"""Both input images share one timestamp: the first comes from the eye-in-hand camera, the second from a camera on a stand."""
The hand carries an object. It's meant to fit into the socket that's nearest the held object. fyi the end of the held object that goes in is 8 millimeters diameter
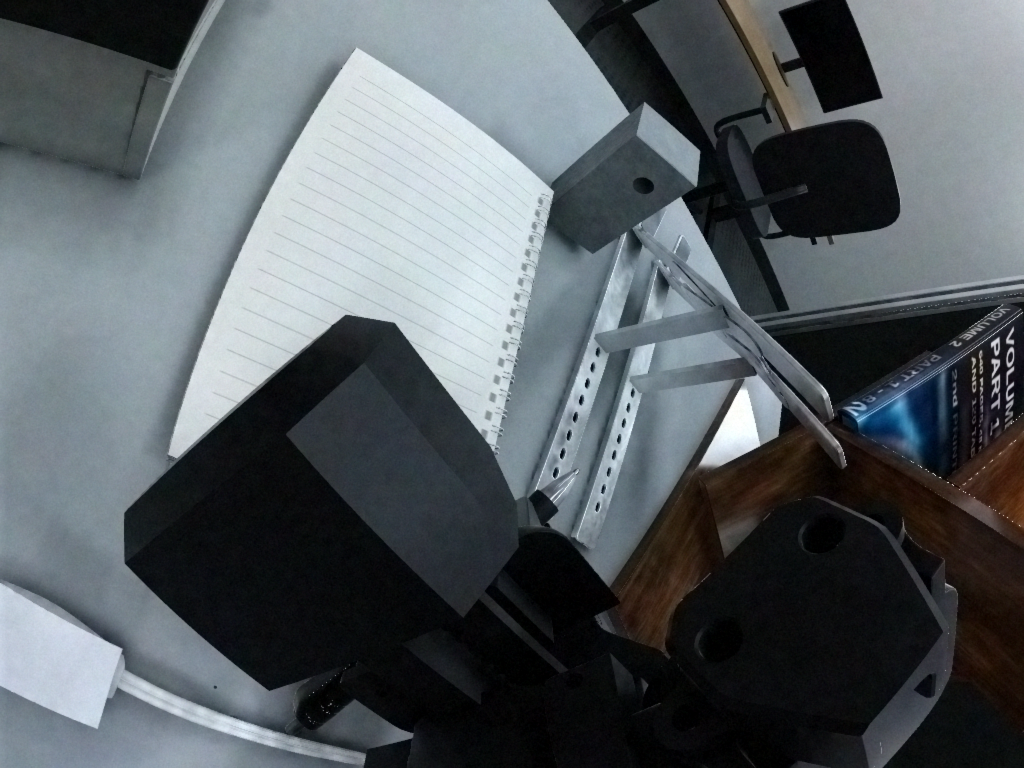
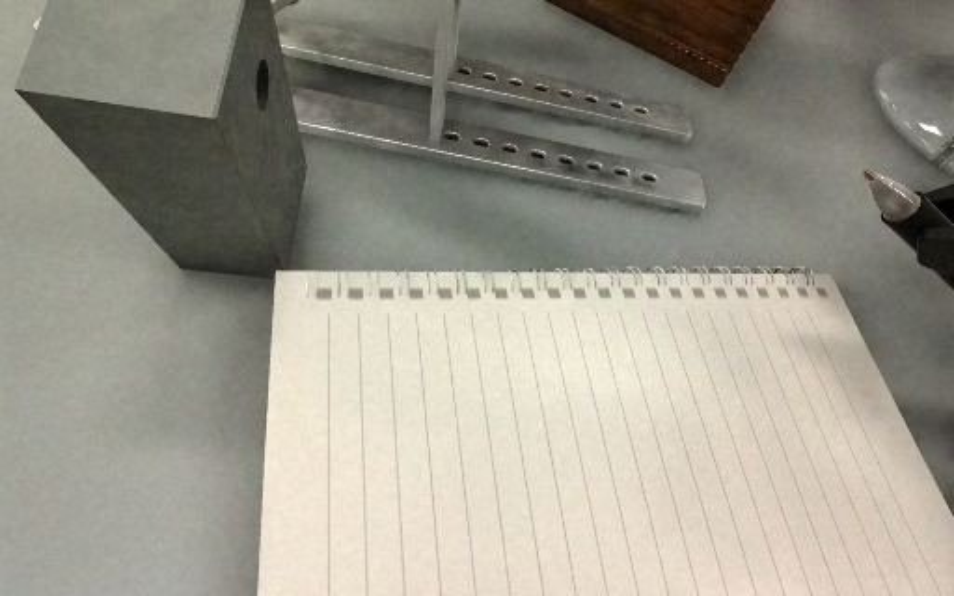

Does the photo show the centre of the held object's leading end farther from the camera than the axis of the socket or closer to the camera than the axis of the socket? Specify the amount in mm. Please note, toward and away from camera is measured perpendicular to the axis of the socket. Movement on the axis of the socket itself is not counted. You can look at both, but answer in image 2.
Farther, 1.0 mm
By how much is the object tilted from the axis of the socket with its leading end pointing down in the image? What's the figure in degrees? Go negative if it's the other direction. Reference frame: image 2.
-28
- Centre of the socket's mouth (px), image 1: [643, 185]
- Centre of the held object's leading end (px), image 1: [579, 468]
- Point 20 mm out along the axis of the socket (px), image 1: [637, 210]
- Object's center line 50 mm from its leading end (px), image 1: [480, 565]
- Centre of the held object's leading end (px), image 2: [864, 170]
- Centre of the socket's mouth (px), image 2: [262, 85]
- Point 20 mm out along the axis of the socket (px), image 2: [352, 99]
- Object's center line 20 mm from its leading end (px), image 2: [909, 214]
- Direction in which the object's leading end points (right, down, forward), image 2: [-0.80, -0.55, -0.26]
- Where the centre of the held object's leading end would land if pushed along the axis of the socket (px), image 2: [264, 75]
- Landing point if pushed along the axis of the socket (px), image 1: [647, 188]
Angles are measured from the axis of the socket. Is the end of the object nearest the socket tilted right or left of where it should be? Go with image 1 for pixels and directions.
right
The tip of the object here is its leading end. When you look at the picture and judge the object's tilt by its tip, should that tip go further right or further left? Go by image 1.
The tip should go further left.
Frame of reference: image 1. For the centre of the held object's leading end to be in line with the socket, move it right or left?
Left
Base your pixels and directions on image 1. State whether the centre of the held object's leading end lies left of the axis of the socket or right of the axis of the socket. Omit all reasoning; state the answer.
Right
